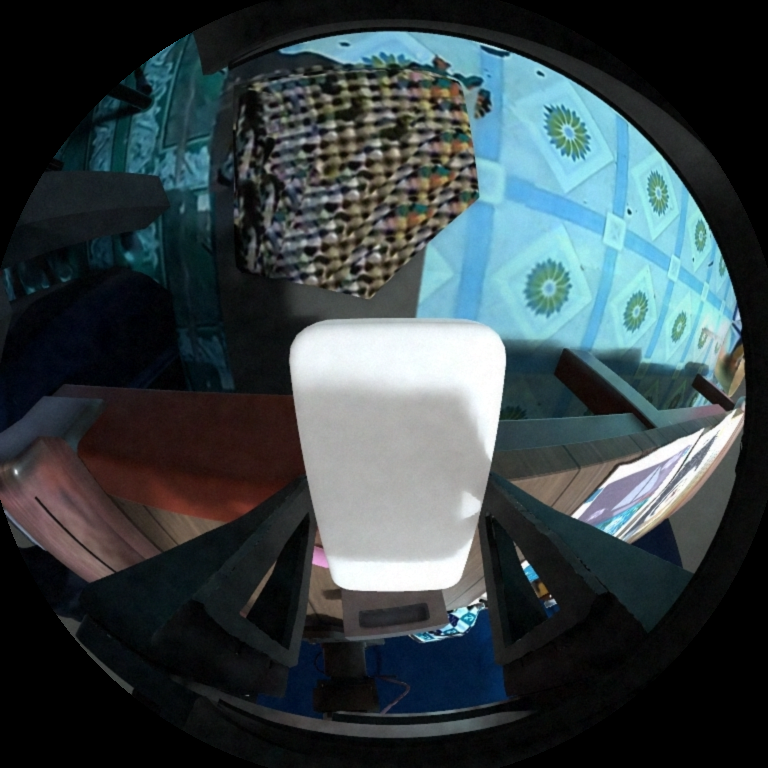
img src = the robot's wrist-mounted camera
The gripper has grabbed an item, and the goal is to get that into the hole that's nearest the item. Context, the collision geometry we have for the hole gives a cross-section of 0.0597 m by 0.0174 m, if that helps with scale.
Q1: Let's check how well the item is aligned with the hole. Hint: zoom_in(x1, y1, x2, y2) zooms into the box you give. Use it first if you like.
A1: zoom_in(100, 260, 550, 710)
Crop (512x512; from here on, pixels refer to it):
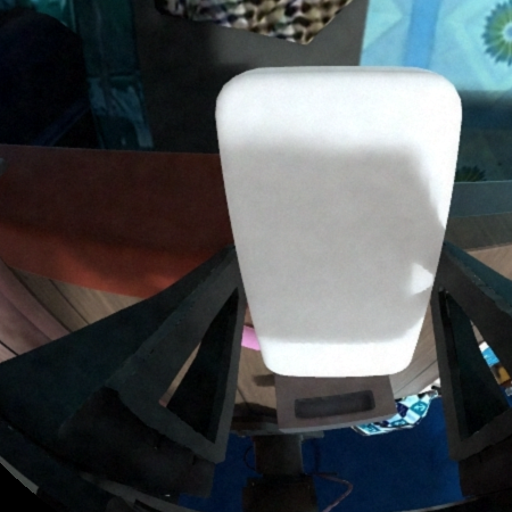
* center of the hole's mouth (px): x=334, y=405
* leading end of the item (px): x=337, y=363
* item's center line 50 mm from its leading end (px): x=339, y=286
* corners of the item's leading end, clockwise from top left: x=280, y=347, x=393, y=346, x=398, y=375, x=276, y=376
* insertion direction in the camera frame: [0.02, 0.84, 0.54]
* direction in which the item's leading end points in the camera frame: [0.02, 0.94, 0.33]
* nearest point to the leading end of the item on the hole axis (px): x=337, y=362
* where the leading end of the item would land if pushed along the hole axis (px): x=334, y=406
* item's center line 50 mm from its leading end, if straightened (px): x=340, y=316
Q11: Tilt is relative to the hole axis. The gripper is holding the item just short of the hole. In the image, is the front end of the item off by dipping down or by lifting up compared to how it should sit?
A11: down
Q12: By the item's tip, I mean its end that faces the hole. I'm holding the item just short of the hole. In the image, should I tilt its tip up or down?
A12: Up
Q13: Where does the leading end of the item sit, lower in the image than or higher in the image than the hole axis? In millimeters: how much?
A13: lower, 0.6 mm
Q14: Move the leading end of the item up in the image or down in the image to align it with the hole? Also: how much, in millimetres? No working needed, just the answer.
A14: up, 0.6 mm
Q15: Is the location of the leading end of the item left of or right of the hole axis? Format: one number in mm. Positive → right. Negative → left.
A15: 0.2
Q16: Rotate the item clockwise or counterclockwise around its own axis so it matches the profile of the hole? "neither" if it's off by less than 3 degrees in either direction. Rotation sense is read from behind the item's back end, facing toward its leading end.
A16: counterclockwise
